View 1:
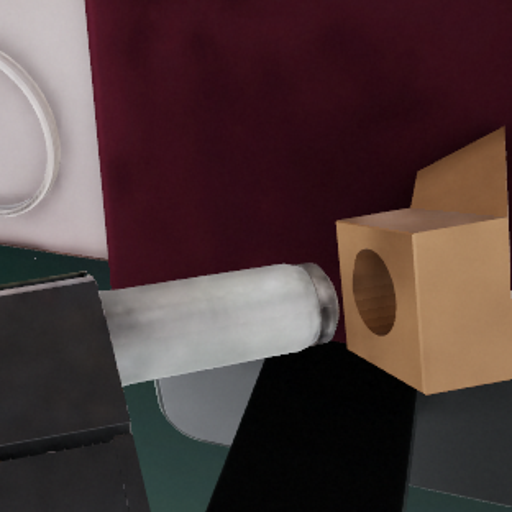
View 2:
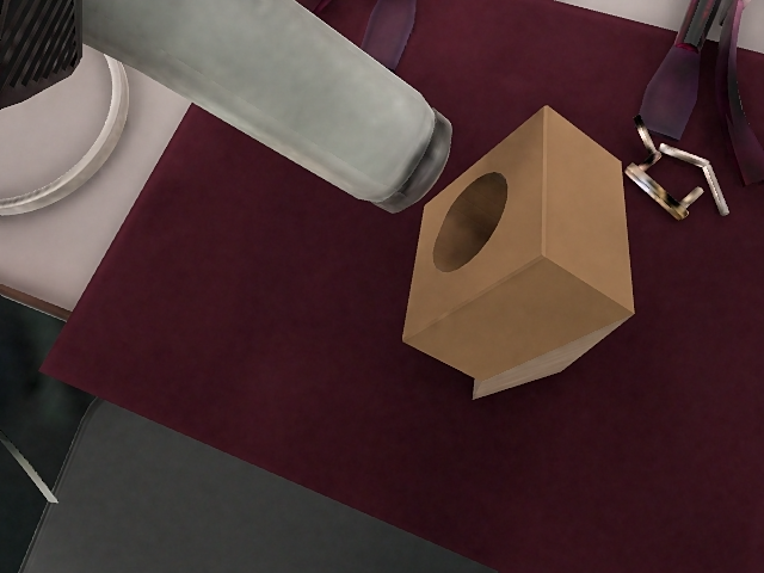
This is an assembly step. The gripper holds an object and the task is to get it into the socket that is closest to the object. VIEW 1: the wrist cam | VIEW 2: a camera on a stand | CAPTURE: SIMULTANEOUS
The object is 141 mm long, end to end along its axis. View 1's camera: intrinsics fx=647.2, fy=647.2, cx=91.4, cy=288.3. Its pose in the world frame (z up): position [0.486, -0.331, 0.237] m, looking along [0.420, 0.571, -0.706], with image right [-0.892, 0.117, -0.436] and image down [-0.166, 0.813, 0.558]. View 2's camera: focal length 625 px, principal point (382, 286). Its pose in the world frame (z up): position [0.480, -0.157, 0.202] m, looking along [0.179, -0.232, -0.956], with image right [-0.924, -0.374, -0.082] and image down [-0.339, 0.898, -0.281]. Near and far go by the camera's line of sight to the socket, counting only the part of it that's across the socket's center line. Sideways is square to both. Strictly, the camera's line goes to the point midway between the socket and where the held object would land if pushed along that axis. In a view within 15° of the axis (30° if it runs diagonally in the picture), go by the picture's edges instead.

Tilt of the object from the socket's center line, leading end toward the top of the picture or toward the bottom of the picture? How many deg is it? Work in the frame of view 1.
0.1° down

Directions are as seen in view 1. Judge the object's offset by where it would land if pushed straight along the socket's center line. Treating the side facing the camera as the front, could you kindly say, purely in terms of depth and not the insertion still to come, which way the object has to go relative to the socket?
Toward the back

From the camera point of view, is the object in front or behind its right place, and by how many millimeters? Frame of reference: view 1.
In front, 4.8 mm

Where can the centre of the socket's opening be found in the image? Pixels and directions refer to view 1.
(372, 292)

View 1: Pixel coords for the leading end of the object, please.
(326, 301)

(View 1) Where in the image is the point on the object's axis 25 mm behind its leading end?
(240, 315)

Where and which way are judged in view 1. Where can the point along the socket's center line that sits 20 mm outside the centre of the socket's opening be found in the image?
(306, 304)

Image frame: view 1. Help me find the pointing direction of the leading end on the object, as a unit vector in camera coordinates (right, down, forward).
[0.98, -0.17, 0.05]

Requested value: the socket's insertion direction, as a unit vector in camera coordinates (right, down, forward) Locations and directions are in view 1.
[0.98, -0.17, 0.04]

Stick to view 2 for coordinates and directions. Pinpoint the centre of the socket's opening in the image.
(468, 221)

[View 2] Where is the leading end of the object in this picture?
(426, 171)

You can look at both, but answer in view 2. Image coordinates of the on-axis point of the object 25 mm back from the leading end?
(328, 108)

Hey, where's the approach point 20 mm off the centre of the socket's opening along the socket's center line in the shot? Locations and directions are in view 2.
(398, 178)

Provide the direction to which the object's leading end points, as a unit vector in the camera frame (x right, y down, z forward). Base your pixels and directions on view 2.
[0.81, 0.44, 0.38]

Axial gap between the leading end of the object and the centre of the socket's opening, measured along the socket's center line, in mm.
16.1 mm

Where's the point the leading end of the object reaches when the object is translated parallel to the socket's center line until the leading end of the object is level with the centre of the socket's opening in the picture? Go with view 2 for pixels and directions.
(482, 208)

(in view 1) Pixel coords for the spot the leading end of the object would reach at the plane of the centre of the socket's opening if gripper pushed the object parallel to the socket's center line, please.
(380, 291)

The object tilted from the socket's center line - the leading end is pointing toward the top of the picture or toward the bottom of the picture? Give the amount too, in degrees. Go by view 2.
0.5° down

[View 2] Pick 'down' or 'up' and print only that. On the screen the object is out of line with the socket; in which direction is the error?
up
